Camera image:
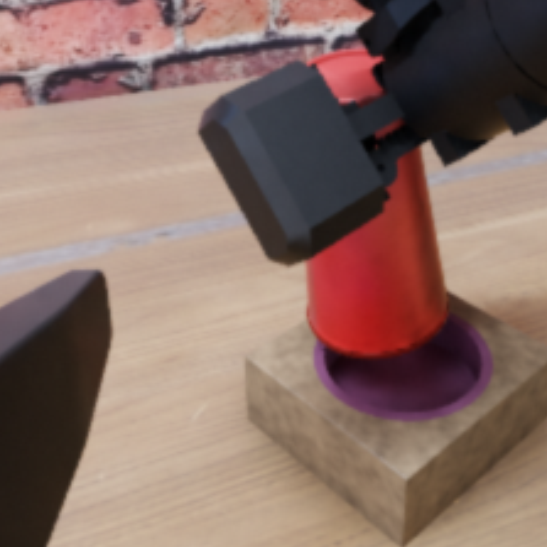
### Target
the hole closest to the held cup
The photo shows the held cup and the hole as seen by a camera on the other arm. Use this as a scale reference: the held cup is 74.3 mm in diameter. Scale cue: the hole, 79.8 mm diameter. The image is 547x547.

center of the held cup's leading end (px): (378,306)
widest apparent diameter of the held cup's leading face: 143 px
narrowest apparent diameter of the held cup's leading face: 98 px
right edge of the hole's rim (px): (481,359)
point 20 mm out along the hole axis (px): (404,323)
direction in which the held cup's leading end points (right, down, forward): [0.11, 0.87, 0.49]
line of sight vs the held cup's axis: 48°
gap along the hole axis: 15.0 mm
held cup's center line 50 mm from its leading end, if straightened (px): (380,224)
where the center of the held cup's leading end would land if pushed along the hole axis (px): (377,330)

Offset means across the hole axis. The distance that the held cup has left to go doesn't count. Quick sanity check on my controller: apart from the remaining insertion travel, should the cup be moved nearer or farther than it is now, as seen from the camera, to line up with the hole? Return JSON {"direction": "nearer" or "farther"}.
{"direction": "nearer"}

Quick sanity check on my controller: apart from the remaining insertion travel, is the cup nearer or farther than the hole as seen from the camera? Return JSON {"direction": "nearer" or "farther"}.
{"direction": "farther"}

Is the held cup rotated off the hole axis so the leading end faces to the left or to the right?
right

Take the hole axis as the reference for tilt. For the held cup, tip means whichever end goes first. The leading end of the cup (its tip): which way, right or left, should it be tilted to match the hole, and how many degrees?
Left, 7°

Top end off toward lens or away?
toward

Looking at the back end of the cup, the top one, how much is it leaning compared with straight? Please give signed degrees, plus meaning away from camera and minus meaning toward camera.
-6°
